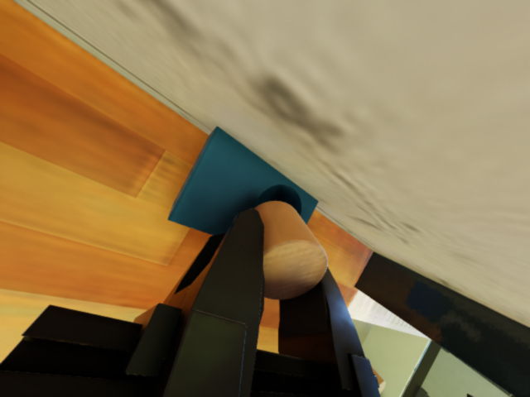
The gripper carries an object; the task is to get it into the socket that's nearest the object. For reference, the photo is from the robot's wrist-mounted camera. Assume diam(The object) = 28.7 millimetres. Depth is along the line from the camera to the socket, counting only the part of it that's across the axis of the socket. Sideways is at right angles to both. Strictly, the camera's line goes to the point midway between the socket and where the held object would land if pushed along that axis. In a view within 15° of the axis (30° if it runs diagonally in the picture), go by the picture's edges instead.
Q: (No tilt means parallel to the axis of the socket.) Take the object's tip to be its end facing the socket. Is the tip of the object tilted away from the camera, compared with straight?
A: Yes
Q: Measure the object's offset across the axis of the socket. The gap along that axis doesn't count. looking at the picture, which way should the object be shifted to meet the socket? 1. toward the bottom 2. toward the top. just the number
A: 2
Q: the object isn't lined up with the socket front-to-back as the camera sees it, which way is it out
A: forward, toward the camera
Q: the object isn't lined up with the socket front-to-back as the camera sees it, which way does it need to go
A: back, away from the camera
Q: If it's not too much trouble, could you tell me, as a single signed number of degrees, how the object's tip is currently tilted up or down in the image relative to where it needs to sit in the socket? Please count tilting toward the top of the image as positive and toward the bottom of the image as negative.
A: +18°
